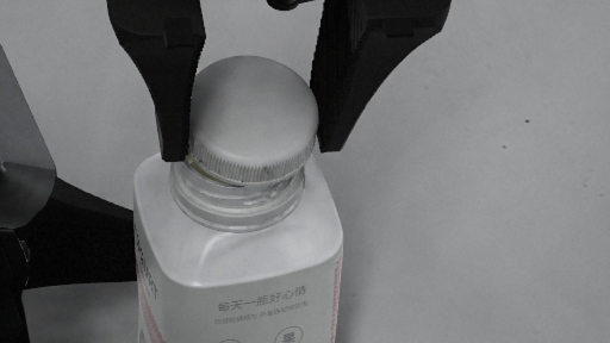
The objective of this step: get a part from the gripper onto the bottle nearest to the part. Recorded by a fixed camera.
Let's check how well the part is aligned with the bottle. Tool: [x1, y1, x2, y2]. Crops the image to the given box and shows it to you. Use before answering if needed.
[100, 0, 350, 250]
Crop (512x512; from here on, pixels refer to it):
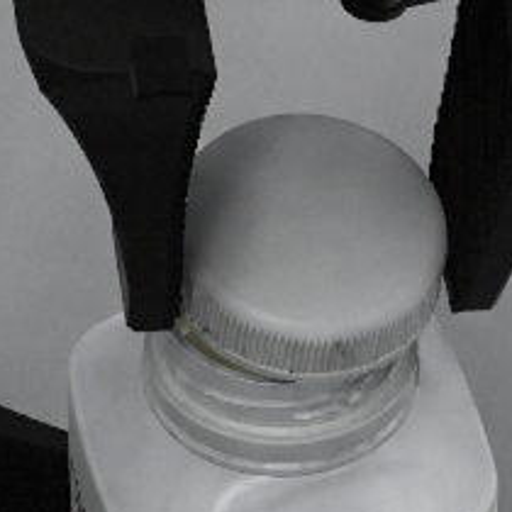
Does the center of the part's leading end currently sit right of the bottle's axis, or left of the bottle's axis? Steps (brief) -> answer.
Leading end at x=301, y=266, bottle at x=282, y=293
Gap along the axis ≈ 5.8 mm
Pushed straight on, it lands at x=301, y=294
Its miss has a component of 19.3 px right
Scale that way ≈ 7.01 px/mm
Offset = 19.3 / 7.01 = 2.8 mm
Answer: right
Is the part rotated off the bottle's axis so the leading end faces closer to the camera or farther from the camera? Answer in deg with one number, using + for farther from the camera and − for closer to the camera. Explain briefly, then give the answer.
If it were straight, the part would be seen about 44° from end-on
It's seen about 36° from end-on
Its upper end leans 44 - 36 = 8° closer to the camera, so its leading end points farther from the camera
Answer: +8
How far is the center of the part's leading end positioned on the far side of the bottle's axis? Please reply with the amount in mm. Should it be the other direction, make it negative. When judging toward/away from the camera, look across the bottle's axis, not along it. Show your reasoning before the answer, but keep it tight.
Leading end at x=301, y=266, bottle at x=282, y=293
Gap along the axis ≈ 5.8 mm
Pushed straight on, it lands at x=301, y=294
Its miss has a component of 1.5 px closer to the camera
Scale that way ≈ 5.05 px/mm
Offset = 1.5 / 5.05 = 0.3 mm
Answer: -0.3
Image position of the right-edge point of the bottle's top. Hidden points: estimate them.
x=406, y=294
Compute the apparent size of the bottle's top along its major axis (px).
248 px
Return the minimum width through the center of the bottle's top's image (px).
179 px
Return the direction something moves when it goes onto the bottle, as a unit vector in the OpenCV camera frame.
[-0.03, 0.68, 0.73]
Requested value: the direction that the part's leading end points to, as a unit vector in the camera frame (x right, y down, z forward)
[-0.13, 0.55, 0.82]
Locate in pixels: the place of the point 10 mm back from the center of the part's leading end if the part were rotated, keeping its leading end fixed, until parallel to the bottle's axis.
x=302, y=216
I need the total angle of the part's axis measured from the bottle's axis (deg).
11 degrees
